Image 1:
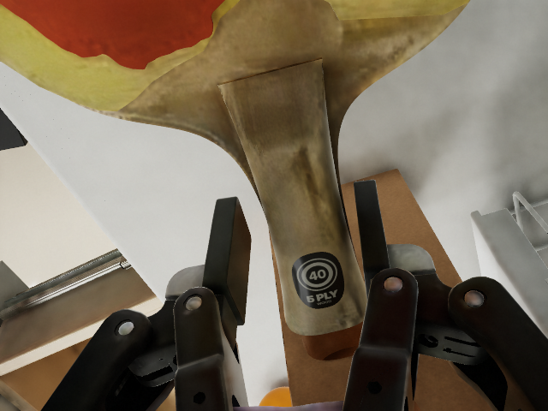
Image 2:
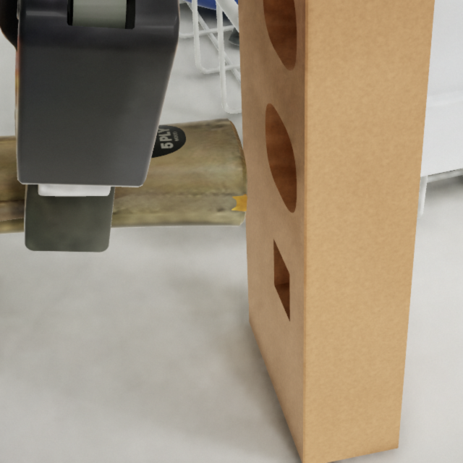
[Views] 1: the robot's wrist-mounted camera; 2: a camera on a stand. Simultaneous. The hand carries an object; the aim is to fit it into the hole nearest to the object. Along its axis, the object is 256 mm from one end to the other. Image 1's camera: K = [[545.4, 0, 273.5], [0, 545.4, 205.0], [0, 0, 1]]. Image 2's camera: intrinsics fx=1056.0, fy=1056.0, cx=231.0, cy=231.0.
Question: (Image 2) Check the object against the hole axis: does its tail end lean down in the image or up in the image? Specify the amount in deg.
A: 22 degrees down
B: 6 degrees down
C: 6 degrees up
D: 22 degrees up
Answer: C
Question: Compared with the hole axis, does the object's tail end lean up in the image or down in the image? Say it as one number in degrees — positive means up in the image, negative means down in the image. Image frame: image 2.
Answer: +6
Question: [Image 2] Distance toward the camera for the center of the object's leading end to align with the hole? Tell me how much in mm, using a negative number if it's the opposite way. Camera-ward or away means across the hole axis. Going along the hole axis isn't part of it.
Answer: -3.3
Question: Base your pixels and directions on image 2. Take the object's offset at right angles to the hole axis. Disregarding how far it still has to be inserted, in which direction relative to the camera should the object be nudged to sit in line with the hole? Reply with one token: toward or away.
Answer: away
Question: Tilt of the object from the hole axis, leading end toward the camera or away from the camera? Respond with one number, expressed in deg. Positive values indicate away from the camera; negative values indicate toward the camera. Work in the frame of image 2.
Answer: -1
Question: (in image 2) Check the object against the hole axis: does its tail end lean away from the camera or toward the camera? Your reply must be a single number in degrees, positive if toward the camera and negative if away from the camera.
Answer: -1
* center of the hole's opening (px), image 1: (344, 329)
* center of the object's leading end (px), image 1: (327, 308)
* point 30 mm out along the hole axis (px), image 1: (327, 274)
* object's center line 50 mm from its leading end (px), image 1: (307, 209)
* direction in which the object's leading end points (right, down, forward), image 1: [0.20, 0.77, 0.60]
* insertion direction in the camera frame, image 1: [0.28, 0.80, 0.53]
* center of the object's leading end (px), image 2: (238, 171)
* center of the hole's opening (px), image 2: (280, 157)
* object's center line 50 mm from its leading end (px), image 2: (62, 178)
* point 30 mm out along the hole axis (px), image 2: (179, 173)
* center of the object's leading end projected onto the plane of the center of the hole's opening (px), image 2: (283, 164)
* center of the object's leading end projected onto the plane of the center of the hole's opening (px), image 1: (335, 332)
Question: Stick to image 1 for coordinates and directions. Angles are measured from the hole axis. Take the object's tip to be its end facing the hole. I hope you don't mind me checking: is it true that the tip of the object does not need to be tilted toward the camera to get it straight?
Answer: No
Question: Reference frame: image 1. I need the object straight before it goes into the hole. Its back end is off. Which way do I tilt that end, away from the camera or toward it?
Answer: Away from the camera.
